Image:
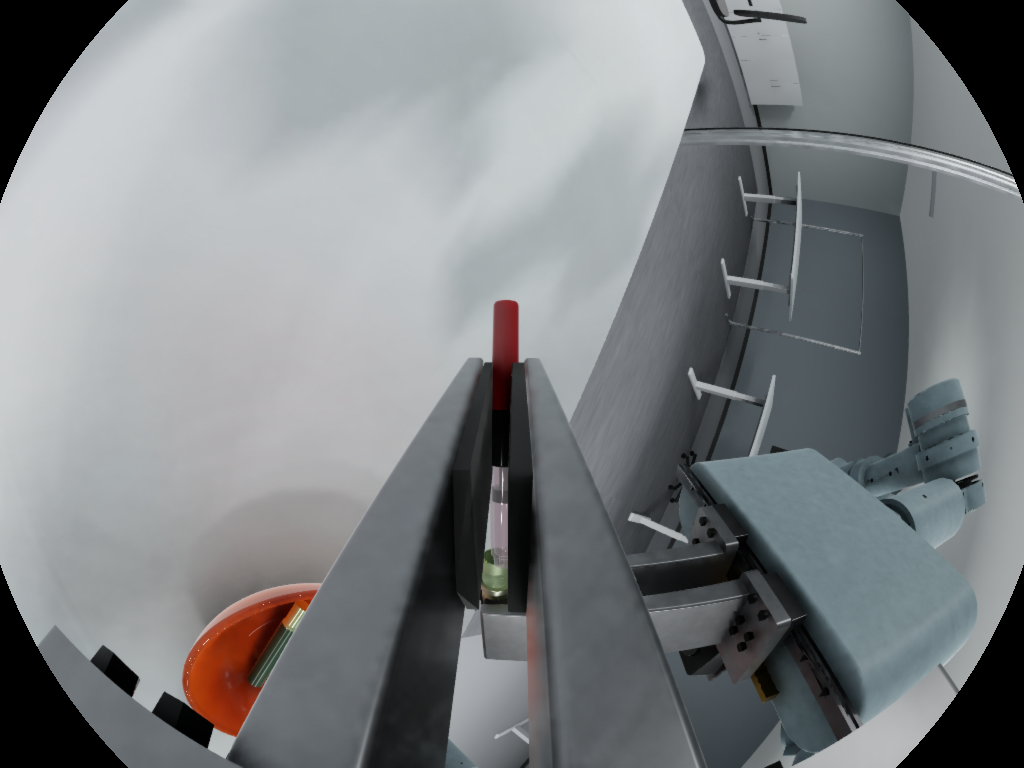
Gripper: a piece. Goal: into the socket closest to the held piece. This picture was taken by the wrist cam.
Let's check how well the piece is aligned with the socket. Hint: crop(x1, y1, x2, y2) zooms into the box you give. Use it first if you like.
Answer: crop(390, 440, 600, 650)
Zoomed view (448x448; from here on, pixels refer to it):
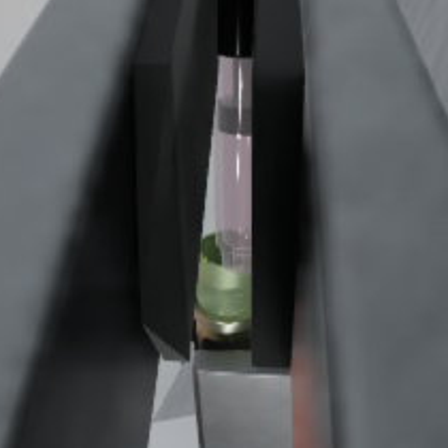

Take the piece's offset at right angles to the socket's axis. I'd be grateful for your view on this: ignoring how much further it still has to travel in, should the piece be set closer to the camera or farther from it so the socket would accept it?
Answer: farther

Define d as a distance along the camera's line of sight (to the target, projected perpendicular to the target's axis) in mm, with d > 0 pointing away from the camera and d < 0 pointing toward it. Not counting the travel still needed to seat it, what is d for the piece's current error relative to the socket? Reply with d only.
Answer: -7

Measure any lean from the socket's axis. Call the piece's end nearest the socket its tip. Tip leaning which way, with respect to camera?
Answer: Toward the camera.

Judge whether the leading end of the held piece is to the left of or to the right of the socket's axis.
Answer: Right
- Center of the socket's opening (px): [227, 247]
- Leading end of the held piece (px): [243, 264]
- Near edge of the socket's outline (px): [226, 265]
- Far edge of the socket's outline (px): [227, 230]
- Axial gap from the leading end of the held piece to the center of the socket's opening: 3 mm
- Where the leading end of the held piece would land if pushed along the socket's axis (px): [243, 282]
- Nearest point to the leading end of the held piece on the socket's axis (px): [226, 230]
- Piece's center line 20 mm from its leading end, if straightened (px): [243, 146]
